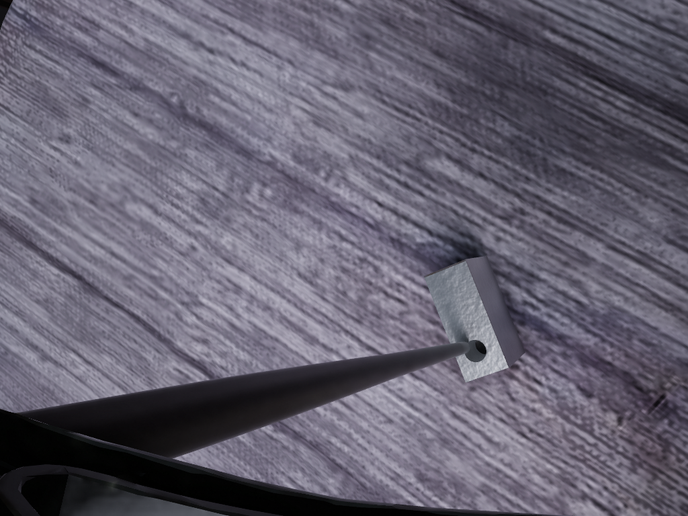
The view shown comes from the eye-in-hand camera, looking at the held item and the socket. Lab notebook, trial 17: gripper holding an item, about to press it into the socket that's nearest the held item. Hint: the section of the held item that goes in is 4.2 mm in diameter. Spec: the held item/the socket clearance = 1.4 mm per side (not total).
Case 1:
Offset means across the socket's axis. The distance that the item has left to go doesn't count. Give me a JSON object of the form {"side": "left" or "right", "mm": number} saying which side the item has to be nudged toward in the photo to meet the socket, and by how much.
{"side": "right", "mm": 3.2}
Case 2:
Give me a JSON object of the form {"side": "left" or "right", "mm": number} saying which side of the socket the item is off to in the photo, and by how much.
{"side": "left", "mm": 3.2}
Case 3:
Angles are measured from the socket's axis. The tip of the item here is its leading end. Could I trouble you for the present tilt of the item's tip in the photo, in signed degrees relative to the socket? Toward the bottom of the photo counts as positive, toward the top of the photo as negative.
+5°
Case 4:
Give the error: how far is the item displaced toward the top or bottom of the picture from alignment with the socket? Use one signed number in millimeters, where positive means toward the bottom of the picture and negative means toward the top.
-1.1 mm
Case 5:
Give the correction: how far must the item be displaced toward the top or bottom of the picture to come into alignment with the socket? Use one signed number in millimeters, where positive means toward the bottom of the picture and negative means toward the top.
+1.1 mm
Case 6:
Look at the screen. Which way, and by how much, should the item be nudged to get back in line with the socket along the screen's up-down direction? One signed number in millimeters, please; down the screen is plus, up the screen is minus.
+1.1 mm
